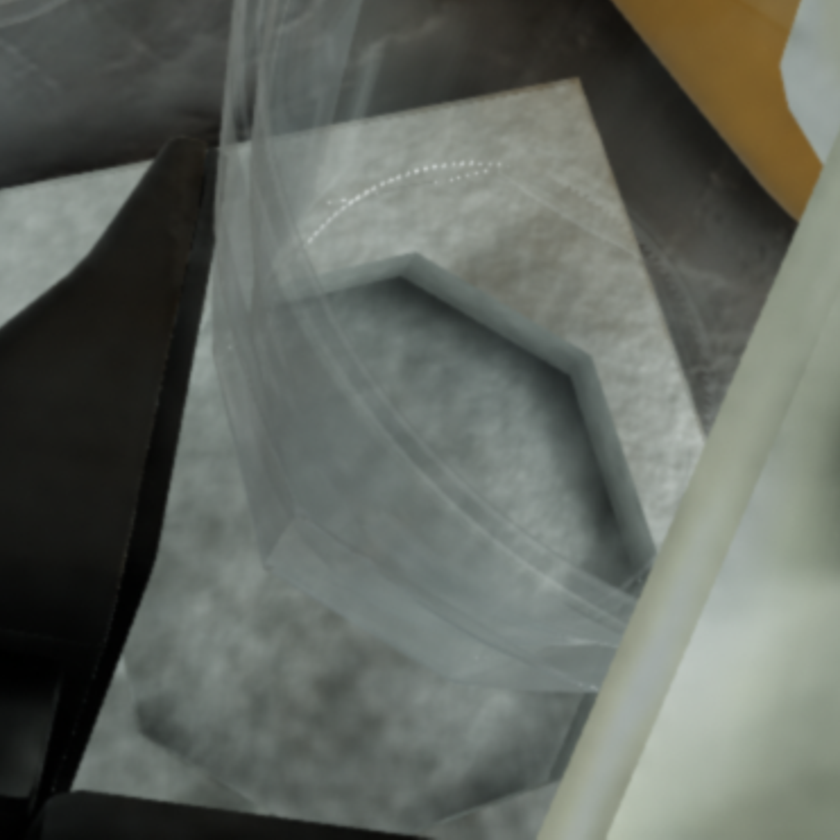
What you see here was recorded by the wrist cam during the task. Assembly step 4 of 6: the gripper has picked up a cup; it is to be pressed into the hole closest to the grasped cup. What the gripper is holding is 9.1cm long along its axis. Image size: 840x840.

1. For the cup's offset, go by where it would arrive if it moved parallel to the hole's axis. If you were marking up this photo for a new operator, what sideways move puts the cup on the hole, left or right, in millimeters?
Left, 8 mm

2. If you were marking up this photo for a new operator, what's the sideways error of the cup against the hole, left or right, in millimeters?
Right, 8 mm

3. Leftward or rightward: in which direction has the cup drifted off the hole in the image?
Rightward

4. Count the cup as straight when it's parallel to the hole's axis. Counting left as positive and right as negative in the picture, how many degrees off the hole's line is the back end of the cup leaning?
-2°

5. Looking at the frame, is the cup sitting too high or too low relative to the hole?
Too high
